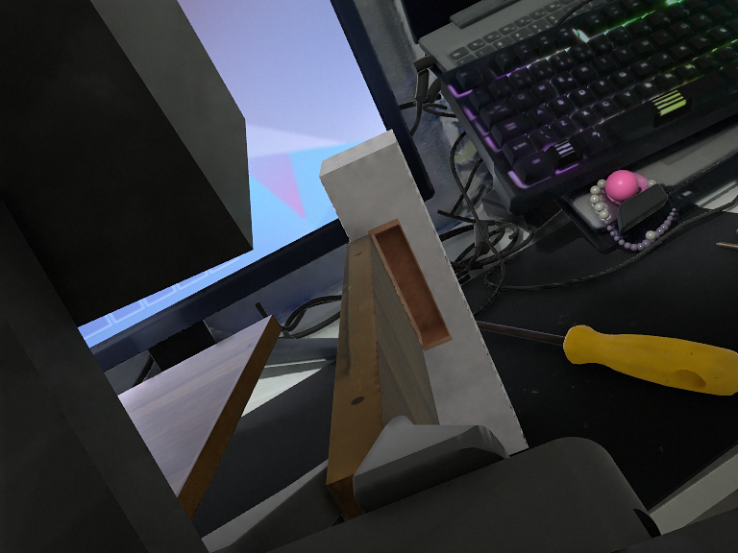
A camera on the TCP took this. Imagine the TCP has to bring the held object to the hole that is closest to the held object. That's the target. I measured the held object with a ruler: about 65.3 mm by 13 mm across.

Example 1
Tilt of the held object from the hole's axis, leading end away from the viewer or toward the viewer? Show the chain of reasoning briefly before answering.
Leading end at (384,297)
50 mm back along its center line: (388,332)
If it were straight, that would be at (389,343)
The difference has a component of 10.3 px toward the viewer
At about 2.08 px/mm, that's 10.3 / 2.08 = 5.0 mm
Its rear end leans asin(5.0 / 50) = 6° that way, so its leading end points away from the viewer
Answer: away
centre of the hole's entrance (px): (411,287)
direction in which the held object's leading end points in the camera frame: [-0.01, -0.28, 0.96]
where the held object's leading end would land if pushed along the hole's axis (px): (384,289)
